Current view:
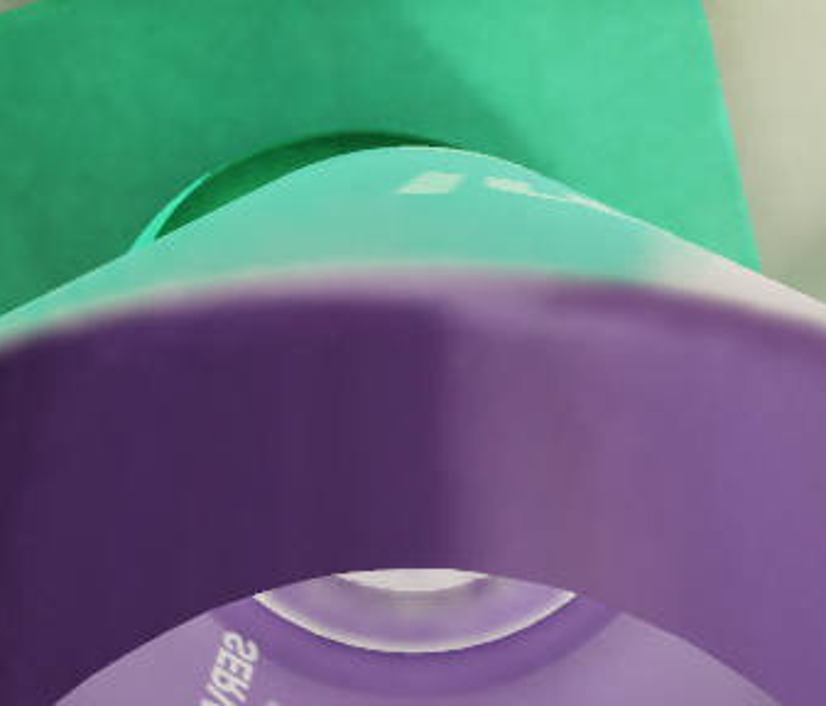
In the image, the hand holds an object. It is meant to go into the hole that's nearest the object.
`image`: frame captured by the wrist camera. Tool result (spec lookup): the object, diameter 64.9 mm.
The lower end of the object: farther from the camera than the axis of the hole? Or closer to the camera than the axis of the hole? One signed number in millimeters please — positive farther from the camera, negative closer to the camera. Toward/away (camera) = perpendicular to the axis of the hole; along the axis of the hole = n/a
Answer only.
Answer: -0.5
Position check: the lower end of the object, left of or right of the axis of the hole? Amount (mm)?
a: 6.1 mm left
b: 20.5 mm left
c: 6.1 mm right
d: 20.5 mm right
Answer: c
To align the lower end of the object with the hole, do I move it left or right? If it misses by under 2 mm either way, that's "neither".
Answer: Left
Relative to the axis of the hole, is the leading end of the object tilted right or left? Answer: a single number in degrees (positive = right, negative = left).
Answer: 0.7
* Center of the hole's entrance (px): (361, 410)
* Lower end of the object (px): (411, 414)
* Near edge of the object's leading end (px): (419, 197)
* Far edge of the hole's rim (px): (355, 656)
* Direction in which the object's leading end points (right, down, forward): [0.03, -0.21, 0.98]
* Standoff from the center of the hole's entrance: 2.5 mm
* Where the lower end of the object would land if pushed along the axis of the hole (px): (411, 408)
